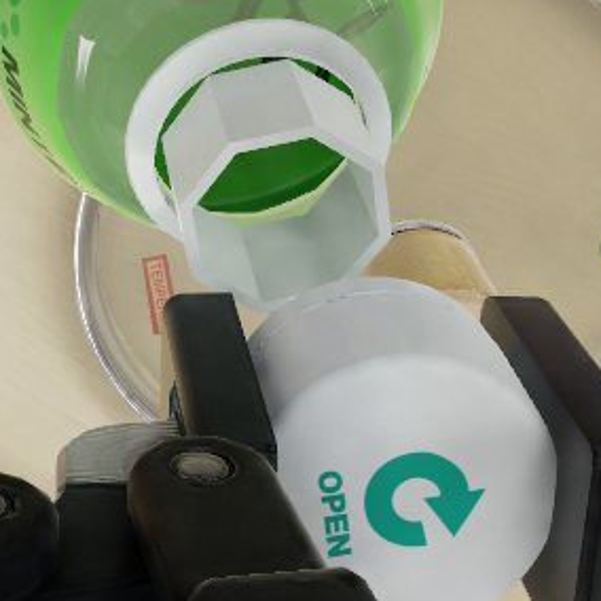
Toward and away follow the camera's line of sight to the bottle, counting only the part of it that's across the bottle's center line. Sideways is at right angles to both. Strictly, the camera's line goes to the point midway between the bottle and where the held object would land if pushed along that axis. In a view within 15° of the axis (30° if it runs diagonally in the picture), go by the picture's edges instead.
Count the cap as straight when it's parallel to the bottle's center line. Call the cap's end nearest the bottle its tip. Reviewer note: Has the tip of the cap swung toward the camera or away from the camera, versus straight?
The tip has swung 13° away from the camera.

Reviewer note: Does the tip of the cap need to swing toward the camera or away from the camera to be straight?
The tip needs to swing 13° toward the camera.

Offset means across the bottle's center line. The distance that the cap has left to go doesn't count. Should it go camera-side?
Yes.

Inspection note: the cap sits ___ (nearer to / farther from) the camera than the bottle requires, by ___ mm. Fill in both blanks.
Farther from, 13 mm

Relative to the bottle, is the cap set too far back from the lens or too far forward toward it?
Too far back from the lens, 13 mm.

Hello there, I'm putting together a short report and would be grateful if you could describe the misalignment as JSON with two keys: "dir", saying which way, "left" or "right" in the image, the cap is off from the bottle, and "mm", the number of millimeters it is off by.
{"dir": "right", "mm": 1}

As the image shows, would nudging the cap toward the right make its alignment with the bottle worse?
Yes
